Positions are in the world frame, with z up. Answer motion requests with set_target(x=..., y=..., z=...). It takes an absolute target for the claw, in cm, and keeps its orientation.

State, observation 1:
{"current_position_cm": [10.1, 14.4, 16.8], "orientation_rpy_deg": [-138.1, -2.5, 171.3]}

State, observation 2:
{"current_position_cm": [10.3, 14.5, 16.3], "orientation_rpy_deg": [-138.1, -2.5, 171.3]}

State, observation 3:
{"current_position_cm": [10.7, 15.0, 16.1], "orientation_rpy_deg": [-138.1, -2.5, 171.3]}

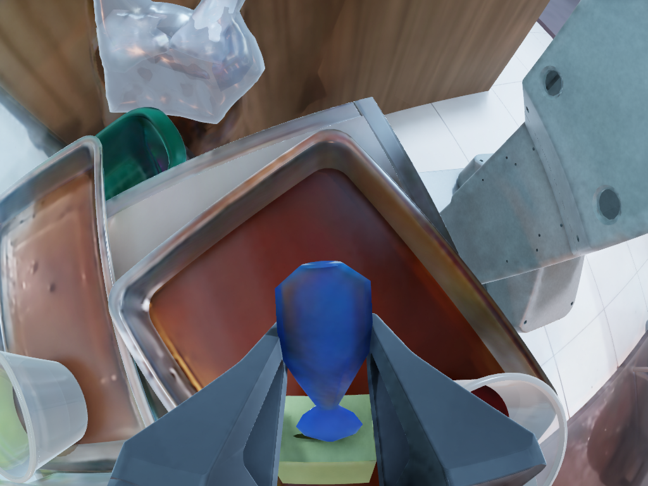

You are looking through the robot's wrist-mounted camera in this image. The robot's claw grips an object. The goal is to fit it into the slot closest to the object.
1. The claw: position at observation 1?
[10.1, 14.4, 16.8]
